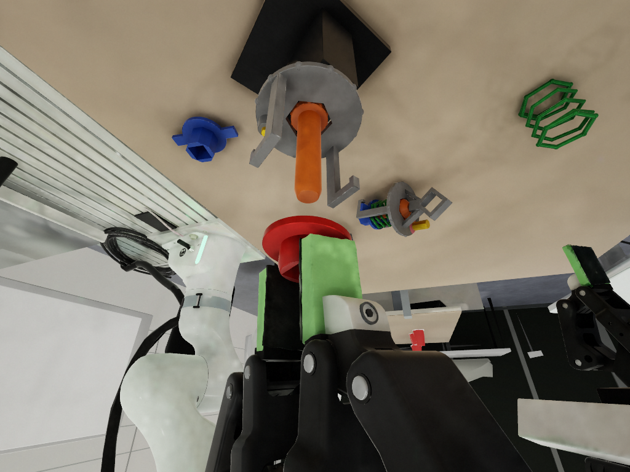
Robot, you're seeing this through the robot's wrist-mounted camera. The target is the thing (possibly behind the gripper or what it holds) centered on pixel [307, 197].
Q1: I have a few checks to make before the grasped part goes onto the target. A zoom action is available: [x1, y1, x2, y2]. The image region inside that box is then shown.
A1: [240, 170, 360, 290]
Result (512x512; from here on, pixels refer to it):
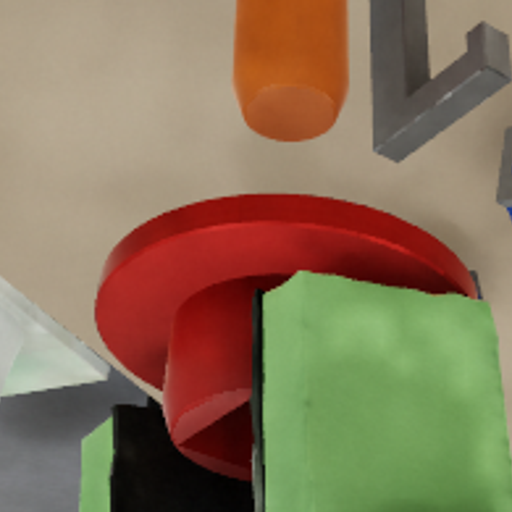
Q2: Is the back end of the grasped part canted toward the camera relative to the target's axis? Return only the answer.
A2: Yes
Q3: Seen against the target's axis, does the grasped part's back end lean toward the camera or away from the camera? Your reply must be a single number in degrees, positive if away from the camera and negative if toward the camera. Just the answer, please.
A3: -4.1
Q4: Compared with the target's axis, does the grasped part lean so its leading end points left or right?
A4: Right
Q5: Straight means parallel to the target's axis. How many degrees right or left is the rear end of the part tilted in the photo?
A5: 2.3° left.
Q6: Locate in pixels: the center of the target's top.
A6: (289, 115)
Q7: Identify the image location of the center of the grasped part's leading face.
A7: (288, 305)
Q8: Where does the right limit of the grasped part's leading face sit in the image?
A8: (476, 314)
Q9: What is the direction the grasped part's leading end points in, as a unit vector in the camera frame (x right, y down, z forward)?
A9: [0.04, -0.83, 0.55]
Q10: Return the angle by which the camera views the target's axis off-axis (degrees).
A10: 52.5
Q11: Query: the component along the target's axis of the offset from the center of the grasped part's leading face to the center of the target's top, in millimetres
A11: 25.1
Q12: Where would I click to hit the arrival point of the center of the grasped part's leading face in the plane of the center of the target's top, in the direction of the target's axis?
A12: (292, 116)
